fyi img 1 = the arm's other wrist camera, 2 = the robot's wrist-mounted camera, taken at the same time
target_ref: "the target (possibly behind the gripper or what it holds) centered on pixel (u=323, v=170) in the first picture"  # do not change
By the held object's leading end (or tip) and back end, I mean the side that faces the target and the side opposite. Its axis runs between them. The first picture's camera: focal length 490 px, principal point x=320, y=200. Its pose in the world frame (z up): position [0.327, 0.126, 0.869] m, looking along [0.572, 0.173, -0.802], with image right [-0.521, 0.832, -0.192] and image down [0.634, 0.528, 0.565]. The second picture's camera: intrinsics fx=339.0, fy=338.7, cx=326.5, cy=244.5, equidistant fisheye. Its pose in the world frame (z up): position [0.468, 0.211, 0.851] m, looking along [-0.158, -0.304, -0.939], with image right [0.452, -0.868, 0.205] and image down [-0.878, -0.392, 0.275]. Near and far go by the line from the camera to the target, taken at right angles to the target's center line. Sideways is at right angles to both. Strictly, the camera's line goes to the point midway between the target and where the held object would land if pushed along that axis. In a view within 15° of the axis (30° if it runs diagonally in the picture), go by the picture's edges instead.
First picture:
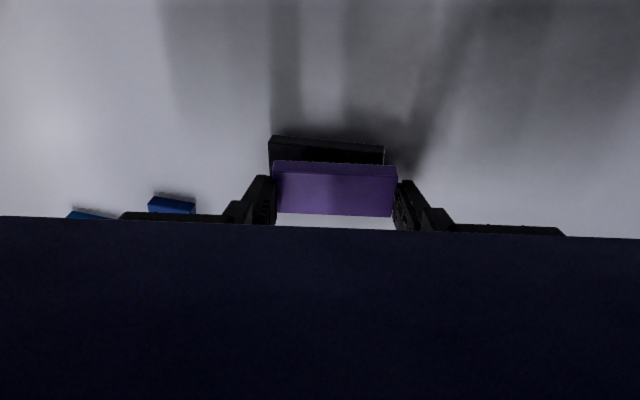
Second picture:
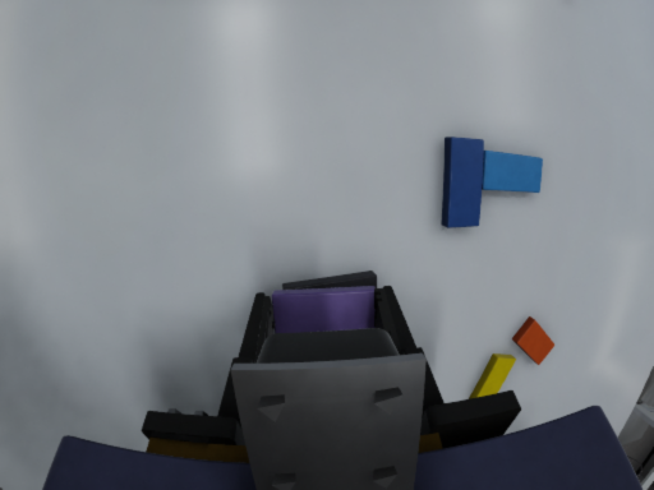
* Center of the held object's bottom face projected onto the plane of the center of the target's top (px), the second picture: x=321, y=302
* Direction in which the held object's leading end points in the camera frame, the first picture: [0.02, -0.66, 0.75]
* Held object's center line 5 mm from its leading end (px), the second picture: x=325, y=313
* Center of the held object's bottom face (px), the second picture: x=324, y=309
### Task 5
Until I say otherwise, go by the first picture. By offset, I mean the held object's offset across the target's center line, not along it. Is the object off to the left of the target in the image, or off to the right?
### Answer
It's off to the right.
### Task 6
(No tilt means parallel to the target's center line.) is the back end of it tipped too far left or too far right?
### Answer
right
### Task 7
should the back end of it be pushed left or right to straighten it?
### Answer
left
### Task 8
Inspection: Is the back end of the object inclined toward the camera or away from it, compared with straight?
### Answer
The back end is inclined 4° away from the camera.
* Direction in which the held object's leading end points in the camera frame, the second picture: [-0.03, -0.19, 0.98]
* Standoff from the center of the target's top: 7 mm
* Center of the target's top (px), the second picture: x=332, y=301
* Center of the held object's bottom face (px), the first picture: x=333, y=183
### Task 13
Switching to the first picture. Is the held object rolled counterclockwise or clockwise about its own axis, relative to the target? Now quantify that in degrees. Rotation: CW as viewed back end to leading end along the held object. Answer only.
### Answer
3 deg clockwise
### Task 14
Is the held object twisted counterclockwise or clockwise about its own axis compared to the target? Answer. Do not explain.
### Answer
Clockwise
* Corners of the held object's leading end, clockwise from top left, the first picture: x=273, y=158, x=397, y=164, x=389, y=206, x=274, y=201
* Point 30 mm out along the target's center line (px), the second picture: x=350, y=335
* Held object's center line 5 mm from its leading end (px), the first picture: x=333, y=192
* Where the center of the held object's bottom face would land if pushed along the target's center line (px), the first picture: x=337, y=173
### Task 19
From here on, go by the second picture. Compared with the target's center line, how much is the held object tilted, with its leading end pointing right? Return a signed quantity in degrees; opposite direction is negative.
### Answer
7
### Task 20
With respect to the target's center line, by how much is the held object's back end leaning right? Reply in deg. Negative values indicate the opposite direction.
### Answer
-7
